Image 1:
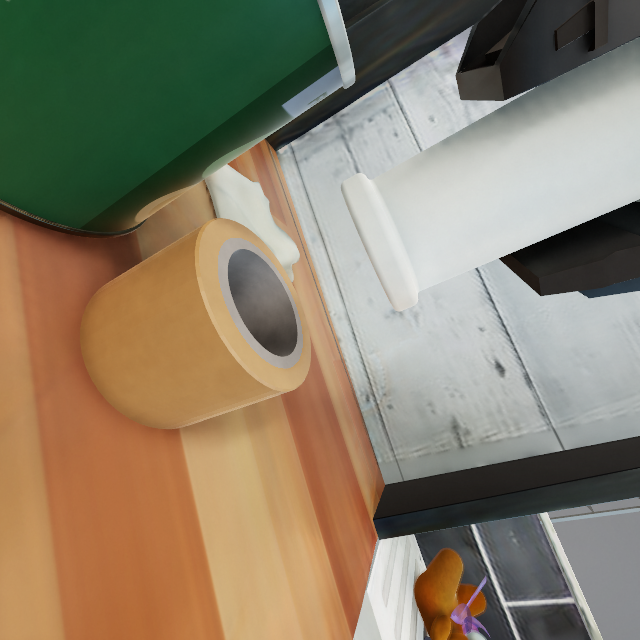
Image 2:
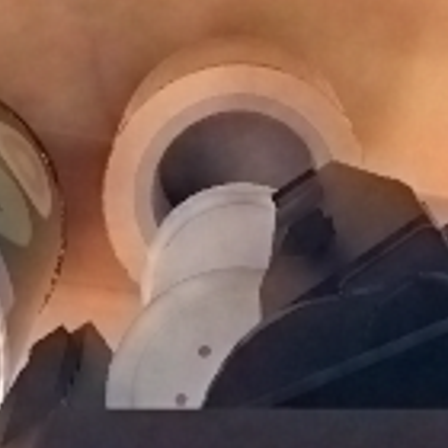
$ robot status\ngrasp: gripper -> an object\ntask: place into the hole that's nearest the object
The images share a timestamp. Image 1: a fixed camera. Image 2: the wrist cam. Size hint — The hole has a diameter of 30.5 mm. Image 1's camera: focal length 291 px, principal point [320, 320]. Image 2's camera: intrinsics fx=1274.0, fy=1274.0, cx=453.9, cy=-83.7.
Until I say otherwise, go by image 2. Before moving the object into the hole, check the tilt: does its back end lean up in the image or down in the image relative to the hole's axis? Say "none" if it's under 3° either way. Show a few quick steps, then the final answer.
Leading end at [238, 274]
30 mm back along its center line: [236, 336]
If it were straight, that would be at [240, 343]
The difference has a component of 7.1 px up in the image
At about 7.23 px/mm, that's 7.1 / 7.23 = 1.0 mm
Its back end leans asin(1.0 / 30) = 2° that way, so its leading end points down in the image
So: none

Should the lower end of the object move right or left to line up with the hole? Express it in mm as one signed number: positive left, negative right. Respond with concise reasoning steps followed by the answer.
Leading end at [238, 274], hole at [236, 193]
Gap along the axis ≈ 29.8 mm
Pushed straight in, it lands at [236, 223]
Its miss has a component of 1.0 px left
Scale that way ≈ 5.56 px/mm
Offset = 1.0 / 5.56 = 0.2 mm
So: -0.2

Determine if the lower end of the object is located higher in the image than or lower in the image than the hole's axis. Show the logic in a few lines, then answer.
Leading end at [238, 274], hole at [236, 193]
Gap along the axis ≈ 29.8 mm
Pushed straight in, it lands at [236, 223]
Its miss has a component of 29.9 px down in the image
Scale that way ≈ 5.42 px/mm
Offset = 29.9 / 5.42 = 5.5 mm
So: Lower

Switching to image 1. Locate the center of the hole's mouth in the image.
[267, 302]

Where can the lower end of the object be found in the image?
[368, 250]

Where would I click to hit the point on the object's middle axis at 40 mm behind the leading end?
[575, 149]

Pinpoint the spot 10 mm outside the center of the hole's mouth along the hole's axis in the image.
[299, 287]

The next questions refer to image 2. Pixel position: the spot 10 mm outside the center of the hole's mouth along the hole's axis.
[237, 207]

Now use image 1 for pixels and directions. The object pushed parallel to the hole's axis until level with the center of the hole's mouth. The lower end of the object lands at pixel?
[257, 302]
